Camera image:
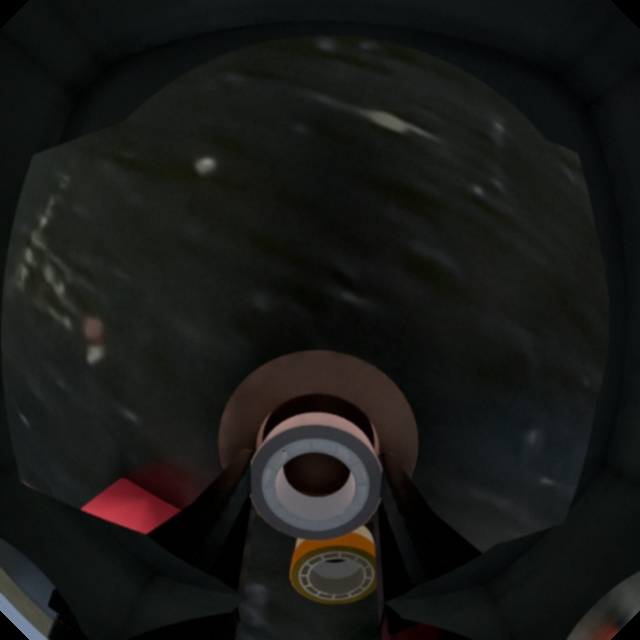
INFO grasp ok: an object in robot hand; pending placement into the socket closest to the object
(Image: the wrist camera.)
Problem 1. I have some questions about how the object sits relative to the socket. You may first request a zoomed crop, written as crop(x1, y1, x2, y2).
crop(180, 340, 390, 550)
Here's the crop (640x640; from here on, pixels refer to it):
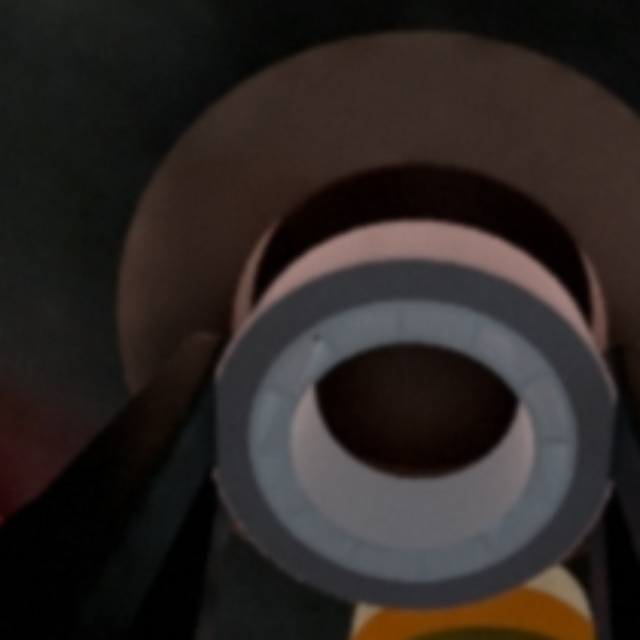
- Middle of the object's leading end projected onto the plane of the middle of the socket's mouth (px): [417, 389]
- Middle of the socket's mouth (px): [418, 344]
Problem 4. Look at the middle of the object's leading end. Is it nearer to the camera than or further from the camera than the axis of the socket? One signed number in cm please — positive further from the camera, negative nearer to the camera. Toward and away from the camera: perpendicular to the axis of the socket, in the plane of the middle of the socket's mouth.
0.6
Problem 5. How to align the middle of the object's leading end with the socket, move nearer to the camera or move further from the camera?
Nearer
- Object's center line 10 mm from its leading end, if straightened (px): [414, 424]
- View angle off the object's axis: 22.6 degrees
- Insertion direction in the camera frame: [0.02, 0.10, 0.99]
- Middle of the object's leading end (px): [417, 391]
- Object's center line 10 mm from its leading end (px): [414, 424]
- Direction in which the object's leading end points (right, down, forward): [0.02, 0.11, 0.99]
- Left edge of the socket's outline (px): [233, 322]
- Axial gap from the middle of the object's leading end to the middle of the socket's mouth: 0.1 cm
